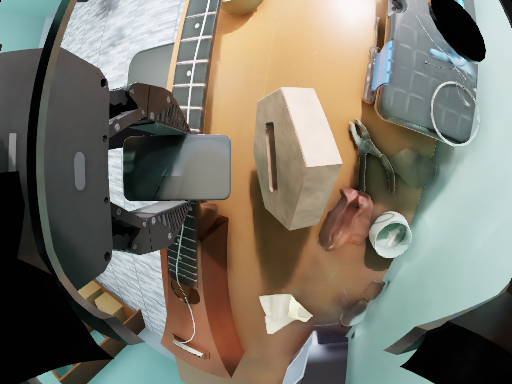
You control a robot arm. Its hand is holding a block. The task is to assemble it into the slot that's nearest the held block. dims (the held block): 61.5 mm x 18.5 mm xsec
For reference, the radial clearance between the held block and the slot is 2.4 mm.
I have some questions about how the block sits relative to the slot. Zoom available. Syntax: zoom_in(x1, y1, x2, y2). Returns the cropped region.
zoom_in(100, 40, 330, 270)
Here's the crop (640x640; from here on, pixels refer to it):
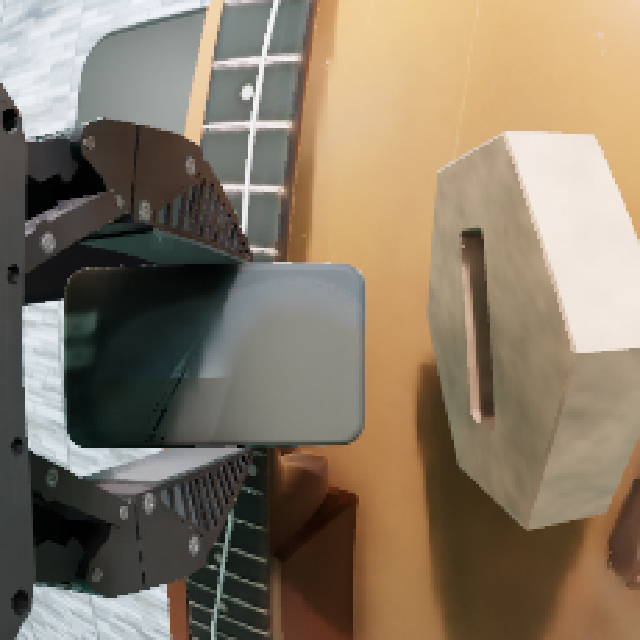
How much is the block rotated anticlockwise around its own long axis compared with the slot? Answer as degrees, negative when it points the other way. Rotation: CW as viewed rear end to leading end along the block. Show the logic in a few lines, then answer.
Across its leading end, its midline runs from (362, 433) to (363, 276)
Matched to the slot, that would run from (361, 431) to (364, 275)
So it's rolled about 7° anticlockwise
So: 7
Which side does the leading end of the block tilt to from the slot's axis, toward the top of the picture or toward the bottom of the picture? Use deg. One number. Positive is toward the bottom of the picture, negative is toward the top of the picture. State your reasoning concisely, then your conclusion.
Leading end at (362, 354)
50 mm back along its center line: (218, 355)
If it were straight, that would be at (218, 373)
The difference has a component of 17.8 px toward the top of the picture
At about 2.94 px/mm, that's 17.8 / 2.94 = 6.1 mm
Its rear end leans asin(6.1 / 50) = 7° that way, so its leading end points toward the bottom of the picture
So: 7
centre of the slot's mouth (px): (477, 328)
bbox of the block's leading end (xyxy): [360, 272, 366, 436]
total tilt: 7°
